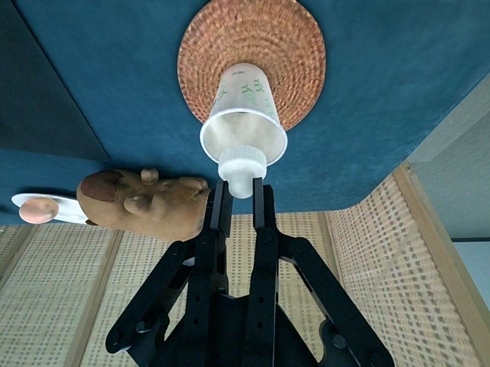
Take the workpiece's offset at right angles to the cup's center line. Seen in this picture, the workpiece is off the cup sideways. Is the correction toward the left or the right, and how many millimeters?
Toward the right, 1 mm

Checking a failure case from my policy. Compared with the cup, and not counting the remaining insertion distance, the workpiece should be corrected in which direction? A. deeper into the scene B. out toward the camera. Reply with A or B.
B
